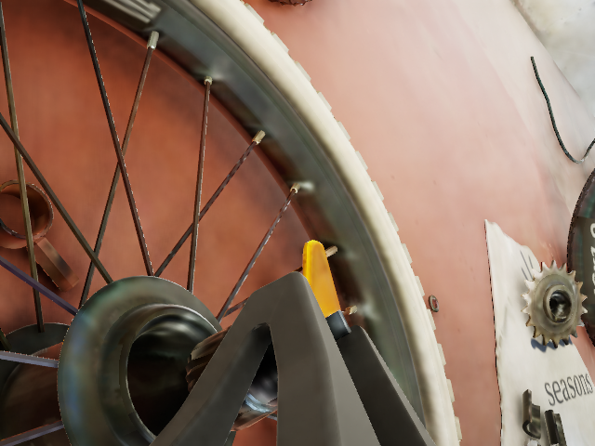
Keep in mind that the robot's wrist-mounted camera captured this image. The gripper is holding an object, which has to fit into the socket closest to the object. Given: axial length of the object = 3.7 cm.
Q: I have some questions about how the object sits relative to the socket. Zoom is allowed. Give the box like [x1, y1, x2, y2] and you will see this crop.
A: [40, 156, 330, 446]
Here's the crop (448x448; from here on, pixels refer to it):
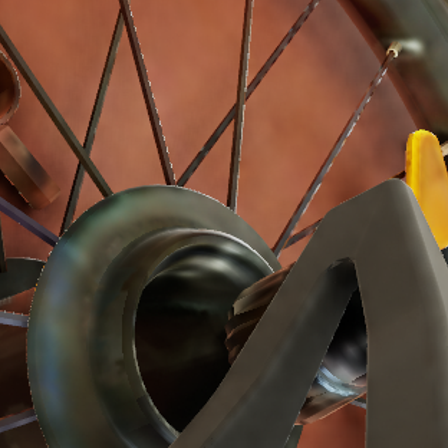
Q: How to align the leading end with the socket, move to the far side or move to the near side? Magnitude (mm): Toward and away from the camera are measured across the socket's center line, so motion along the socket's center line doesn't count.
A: near side, 2.0 mm
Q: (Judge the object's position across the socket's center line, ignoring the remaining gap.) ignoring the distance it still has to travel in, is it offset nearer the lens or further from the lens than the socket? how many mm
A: further from the lens, 2.0 mm
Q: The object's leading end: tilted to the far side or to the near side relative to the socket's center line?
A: near side
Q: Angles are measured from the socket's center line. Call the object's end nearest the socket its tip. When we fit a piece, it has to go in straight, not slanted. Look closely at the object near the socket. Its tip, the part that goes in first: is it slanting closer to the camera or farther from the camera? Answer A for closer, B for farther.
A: A
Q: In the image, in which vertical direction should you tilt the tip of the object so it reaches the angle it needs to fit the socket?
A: Up
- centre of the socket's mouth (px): [222, 340]
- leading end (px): [271, 359]
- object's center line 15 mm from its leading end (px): [340, 320]
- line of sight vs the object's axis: 53.9 degrees
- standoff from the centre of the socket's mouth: 8.0 mm
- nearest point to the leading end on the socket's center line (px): [254, 331]
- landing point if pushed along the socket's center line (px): [238, 368]
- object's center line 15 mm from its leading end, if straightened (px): [338, 341]
